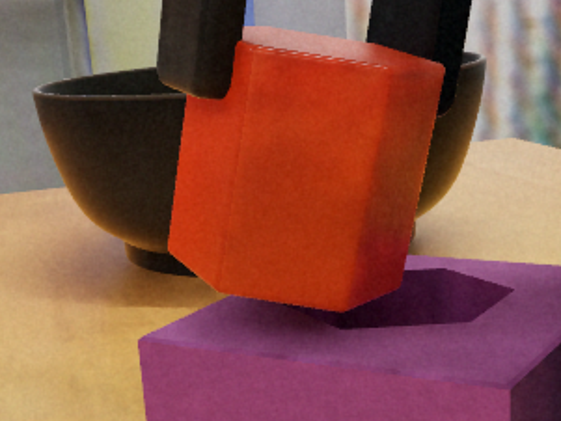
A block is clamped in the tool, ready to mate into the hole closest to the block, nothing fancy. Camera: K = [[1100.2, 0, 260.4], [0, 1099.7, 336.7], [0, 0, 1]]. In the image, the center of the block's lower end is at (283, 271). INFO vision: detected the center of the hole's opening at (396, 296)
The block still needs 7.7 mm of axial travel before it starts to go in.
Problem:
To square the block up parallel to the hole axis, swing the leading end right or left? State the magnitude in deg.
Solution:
13° right
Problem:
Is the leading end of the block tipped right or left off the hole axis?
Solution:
Left
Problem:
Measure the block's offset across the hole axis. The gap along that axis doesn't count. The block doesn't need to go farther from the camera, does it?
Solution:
Yes, it does.
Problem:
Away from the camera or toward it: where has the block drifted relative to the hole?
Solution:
Toward it
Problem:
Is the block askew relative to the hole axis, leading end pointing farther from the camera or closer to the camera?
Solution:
Farther
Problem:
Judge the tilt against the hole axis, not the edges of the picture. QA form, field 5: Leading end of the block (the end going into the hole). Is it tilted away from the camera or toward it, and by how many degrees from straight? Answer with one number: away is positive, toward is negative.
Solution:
2°
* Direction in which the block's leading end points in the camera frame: [-0.15, 0.93, 0.35]
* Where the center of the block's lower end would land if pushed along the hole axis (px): (286, 313)
